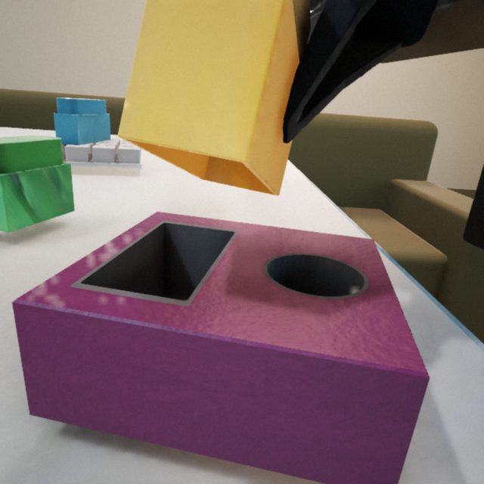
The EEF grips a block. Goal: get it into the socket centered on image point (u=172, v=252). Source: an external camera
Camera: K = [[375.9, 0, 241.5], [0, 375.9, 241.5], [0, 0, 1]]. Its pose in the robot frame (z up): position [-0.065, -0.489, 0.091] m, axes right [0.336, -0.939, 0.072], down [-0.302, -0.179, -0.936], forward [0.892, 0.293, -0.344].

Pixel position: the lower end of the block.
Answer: [217, 173]
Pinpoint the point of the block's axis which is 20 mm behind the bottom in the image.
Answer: [232, 106]
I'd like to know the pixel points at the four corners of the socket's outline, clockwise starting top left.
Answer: [79, 283], [164, 222], [235, 231], [186, 301]
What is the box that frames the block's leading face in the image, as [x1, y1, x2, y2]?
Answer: [115, 135, 279, 196]
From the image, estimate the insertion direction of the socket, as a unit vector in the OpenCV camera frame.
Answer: [-0.07, 0.94, 0.34]
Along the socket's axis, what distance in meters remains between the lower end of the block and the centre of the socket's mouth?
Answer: 0.033 m
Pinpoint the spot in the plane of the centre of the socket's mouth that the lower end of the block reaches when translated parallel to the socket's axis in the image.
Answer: [212, 273]
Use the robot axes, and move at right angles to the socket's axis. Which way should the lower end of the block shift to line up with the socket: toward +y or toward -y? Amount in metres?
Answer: +y, 0.020 m
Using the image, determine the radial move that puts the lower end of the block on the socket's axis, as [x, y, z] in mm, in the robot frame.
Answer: [9.7, 20.2, 0.0]
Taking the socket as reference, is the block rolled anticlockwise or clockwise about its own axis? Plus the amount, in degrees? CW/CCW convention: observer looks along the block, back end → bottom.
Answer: clockwise, 3 deg
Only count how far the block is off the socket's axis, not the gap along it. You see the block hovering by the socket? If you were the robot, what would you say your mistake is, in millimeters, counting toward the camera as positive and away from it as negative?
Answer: +18 mm
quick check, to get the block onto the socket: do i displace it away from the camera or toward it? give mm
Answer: away from the camera, 18 mm
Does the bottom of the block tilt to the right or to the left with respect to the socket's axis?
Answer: left
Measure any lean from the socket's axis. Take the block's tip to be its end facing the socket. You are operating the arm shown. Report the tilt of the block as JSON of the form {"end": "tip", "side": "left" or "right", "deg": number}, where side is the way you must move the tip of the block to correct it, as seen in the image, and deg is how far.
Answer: {"end": "tip", "side": "right", "deg": 11}
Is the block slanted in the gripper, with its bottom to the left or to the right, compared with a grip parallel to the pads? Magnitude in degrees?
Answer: left, 1 deg
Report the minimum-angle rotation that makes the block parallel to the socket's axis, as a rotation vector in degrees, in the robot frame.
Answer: [-3, -19, 0]
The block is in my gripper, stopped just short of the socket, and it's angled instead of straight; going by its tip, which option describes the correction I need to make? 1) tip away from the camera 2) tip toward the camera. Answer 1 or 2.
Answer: 1
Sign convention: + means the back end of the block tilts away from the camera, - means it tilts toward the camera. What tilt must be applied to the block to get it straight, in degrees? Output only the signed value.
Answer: -16
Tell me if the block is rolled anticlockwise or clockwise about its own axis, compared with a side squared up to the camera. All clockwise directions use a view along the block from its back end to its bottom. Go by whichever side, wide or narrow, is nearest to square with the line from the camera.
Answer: clockwise
